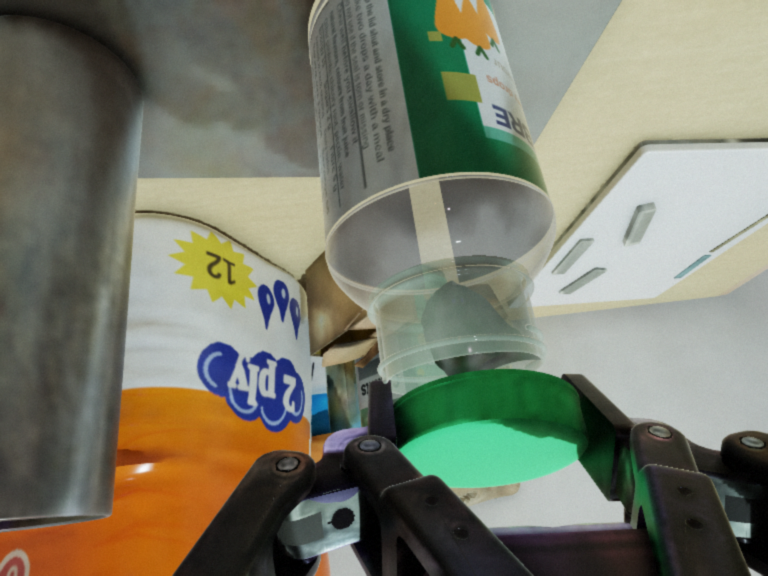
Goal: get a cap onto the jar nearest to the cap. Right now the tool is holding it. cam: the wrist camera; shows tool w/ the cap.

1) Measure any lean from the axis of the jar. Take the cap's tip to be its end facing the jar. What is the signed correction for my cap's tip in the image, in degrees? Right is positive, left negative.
-2°
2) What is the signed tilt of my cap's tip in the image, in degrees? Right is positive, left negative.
2°
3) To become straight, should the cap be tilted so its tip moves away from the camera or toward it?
It should be tilted so its tip moves toward the camera.
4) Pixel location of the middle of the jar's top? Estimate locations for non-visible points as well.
(463, 376)
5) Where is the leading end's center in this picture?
(481, 415)
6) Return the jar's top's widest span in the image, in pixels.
166 px
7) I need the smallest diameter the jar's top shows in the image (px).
37 px
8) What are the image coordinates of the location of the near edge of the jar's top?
(458, 355)
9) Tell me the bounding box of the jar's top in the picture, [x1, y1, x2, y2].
[382, 350, 545, 395]
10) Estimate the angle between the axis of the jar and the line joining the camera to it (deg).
77°
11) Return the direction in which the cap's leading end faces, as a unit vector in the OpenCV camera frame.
[-0.04, -0.78, 0.62]
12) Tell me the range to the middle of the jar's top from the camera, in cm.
16.3 cm
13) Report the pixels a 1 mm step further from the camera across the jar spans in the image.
0.7
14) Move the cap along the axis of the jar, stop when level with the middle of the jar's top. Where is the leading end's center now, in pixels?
(473, 376)
